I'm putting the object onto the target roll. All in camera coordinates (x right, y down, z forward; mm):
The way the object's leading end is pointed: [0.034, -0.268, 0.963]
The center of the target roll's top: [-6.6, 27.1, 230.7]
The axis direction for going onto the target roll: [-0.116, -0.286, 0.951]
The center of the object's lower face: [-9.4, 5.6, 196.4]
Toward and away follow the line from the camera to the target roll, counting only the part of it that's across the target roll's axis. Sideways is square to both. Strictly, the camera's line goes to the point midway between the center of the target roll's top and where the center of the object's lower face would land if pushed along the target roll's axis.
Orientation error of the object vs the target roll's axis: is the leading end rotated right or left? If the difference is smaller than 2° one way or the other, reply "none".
right

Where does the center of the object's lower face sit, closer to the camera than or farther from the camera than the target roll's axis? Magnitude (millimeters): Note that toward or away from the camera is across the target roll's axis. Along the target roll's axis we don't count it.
closer, 31.0 mm

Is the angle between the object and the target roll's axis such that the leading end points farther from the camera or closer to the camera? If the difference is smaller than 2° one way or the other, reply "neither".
farther
